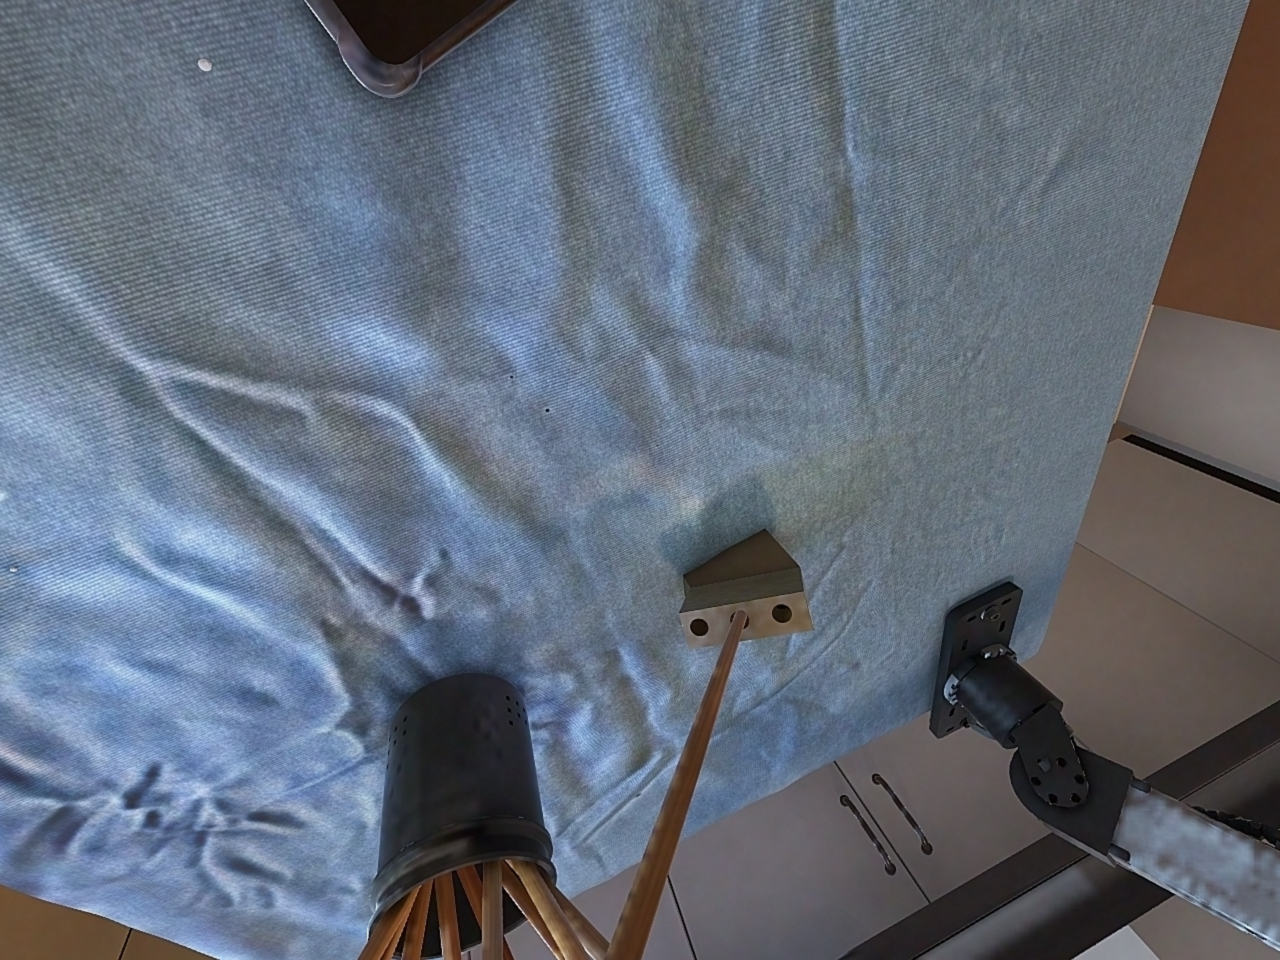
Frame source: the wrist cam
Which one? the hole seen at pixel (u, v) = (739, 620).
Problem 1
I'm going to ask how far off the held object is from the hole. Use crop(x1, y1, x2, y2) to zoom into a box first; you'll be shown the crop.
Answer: crop(700, 580, 800, 680)
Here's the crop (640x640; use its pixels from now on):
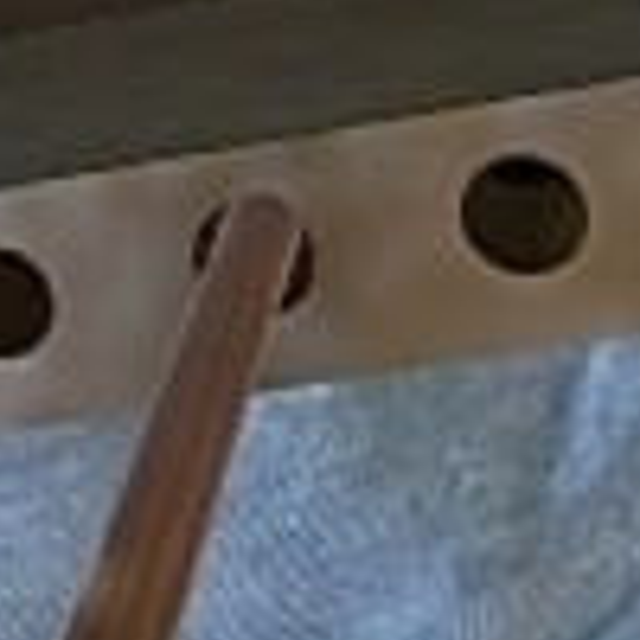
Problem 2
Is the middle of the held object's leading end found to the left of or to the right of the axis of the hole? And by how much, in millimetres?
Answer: Right, 0.3 mm
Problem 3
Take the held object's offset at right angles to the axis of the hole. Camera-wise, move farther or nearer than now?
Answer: Farther
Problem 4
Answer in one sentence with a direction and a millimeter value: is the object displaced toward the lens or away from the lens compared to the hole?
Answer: It is displaced 8.4 mm toward the lens.
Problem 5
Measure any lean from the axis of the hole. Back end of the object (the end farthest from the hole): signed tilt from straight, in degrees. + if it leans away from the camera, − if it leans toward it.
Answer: 7.4°
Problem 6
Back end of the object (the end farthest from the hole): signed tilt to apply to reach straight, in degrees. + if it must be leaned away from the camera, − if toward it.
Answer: -7.4°
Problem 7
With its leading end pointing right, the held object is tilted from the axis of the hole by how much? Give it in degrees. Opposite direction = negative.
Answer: +4.6
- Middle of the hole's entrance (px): [253, 260]
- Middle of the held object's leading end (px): [265, 218]
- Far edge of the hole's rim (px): [244, 317]
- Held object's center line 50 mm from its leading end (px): [132, 604]
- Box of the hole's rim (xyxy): [192, 201, 316, 319]
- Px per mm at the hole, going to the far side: 12.0
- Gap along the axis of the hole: 11.8 mm
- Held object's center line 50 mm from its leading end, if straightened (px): [213, 529]
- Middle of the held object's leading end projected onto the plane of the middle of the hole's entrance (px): [274, 161]
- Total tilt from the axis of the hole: 8.7°
